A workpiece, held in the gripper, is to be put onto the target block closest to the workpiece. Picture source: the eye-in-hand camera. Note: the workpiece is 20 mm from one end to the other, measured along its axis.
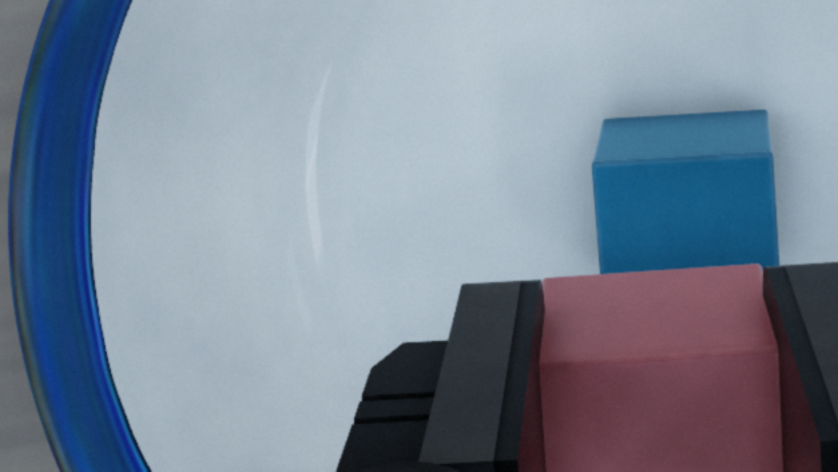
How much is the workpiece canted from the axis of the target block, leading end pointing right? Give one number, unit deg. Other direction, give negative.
-3
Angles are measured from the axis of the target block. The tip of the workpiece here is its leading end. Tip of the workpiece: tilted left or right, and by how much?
Left by 3°
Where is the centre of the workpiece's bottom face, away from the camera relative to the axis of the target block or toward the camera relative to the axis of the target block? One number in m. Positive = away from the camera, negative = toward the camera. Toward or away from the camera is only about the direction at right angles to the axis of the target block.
0.001
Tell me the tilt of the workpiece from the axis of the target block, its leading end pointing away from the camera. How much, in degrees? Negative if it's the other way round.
0
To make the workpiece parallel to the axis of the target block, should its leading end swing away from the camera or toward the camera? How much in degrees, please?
0 degrees
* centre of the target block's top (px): (687, 245)
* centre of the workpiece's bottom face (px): (658, 370)
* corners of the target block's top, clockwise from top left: (589, 162), (773, 152), (784, 328), (603, 337)
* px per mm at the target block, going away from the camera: 8.6
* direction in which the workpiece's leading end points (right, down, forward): [-0.02, -0.19, 0.98]
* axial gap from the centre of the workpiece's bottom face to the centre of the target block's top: 0.033 m
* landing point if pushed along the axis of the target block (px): (667, 253)
